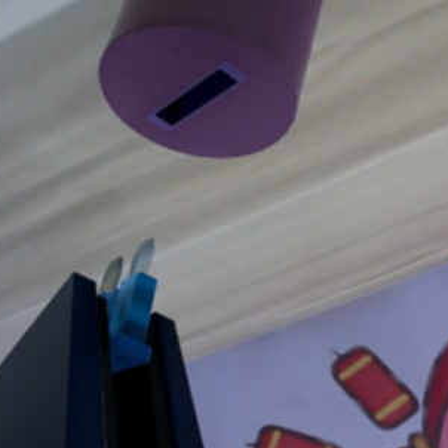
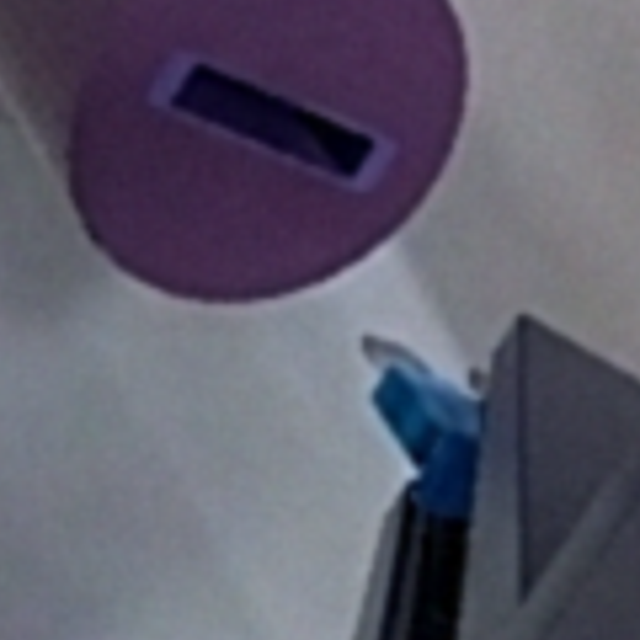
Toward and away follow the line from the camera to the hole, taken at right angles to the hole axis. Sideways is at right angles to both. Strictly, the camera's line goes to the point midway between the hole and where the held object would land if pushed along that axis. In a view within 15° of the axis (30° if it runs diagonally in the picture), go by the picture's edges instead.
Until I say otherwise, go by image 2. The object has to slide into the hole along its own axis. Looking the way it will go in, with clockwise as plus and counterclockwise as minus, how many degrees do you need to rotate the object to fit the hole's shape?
+3°

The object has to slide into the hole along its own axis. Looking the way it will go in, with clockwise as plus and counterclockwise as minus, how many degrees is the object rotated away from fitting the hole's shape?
-3°

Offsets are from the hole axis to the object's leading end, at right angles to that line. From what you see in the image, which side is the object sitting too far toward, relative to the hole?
The left

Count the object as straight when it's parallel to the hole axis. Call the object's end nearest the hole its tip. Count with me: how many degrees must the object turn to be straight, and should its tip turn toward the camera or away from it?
3 degrees, toward the camera.

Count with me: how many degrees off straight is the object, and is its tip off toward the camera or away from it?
3 degrees, away from the camera.

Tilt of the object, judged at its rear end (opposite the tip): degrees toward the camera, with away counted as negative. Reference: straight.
3°

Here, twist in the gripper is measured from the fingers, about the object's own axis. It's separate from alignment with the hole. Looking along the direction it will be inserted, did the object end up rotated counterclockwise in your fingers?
Yes

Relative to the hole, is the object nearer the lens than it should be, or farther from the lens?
Farther

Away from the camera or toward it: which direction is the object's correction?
Toward the camera.

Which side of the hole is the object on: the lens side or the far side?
the far side
